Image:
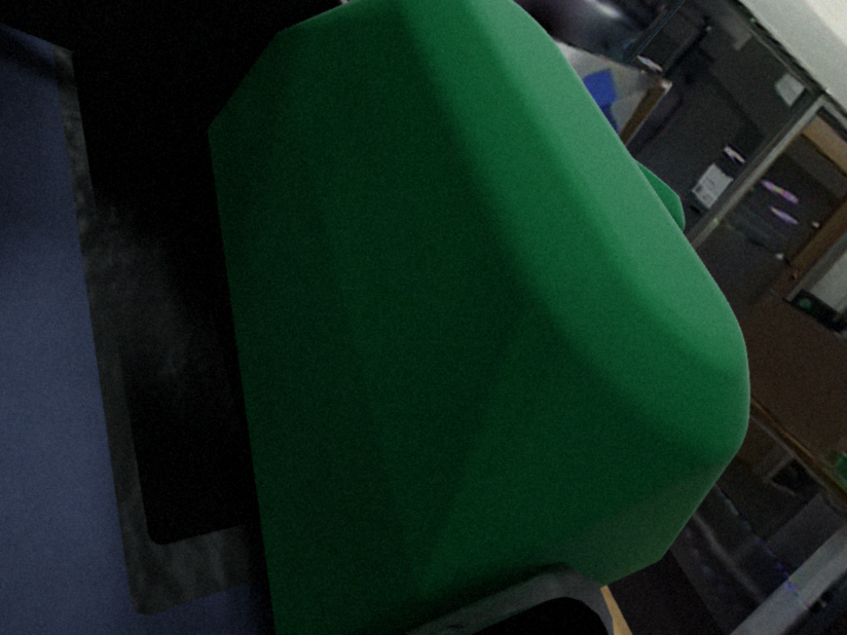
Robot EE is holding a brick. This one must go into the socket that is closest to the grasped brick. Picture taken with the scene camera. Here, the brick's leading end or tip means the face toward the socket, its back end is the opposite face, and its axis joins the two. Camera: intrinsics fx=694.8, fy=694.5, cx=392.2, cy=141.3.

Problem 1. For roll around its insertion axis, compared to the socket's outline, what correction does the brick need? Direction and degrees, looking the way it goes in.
Counterclockwise 9.0°
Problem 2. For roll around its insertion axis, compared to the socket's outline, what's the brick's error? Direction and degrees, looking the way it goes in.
Clockwise 9.0°
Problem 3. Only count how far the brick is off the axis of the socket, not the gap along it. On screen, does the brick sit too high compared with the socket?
No
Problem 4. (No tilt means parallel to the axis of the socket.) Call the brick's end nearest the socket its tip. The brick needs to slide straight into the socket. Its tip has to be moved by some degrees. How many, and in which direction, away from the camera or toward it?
3.0 degrees, toward the camera.
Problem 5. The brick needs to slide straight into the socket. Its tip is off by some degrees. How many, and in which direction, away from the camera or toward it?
3.0 degrees, away from the camera.
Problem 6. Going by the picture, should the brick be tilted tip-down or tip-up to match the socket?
tip-up
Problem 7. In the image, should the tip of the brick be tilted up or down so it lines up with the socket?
up
